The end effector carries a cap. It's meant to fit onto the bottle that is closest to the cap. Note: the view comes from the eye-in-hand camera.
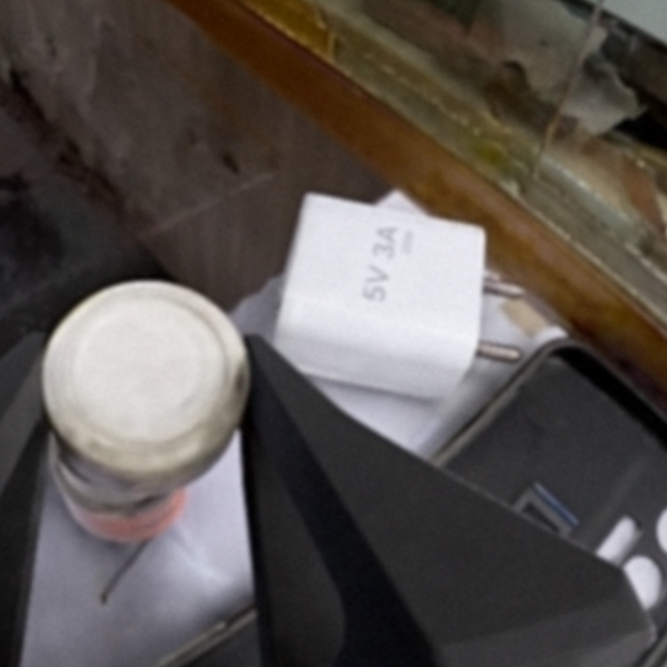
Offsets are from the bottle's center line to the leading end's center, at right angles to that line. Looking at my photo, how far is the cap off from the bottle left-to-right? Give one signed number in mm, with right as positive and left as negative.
+5.9 mm

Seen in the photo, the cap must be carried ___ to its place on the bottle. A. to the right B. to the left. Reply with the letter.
B

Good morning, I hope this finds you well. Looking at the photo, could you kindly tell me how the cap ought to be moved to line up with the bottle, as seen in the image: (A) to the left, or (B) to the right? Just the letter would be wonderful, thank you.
A

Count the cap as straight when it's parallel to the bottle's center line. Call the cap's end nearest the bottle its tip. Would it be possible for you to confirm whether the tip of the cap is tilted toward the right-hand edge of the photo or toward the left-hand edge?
It is tilted toward the left-hand edge.

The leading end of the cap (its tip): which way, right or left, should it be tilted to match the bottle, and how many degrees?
Right, 3°

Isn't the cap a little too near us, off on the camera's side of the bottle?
Yes
